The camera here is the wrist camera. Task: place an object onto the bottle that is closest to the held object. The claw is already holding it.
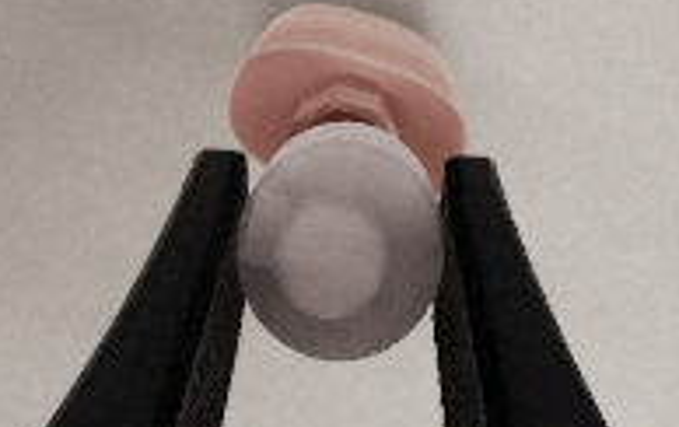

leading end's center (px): (344,215)
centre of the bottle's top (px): (340,160)
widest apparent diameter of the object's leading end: 194 px
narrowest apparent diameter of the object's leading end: 183 px
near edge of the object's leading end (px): (357,120)
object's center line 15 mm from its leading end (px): (339,253)
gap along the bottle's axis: 23 mm
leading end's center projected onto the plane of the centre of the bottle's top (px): (350,163)
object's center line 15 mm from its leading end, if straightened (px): (339,262)
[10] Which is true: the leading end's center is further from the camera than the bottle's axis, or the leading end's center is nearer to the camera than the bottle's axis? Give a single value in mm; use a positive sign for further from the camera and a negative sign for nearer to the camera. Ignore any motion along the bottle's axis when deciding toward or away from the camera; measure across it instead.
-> 0
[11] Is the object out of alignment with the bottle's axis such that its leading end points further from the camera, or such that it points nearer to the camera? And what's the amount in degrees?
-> further, 4°
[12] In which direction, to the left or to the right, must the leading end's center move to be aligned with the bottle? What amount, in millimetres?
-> left, 2 mm
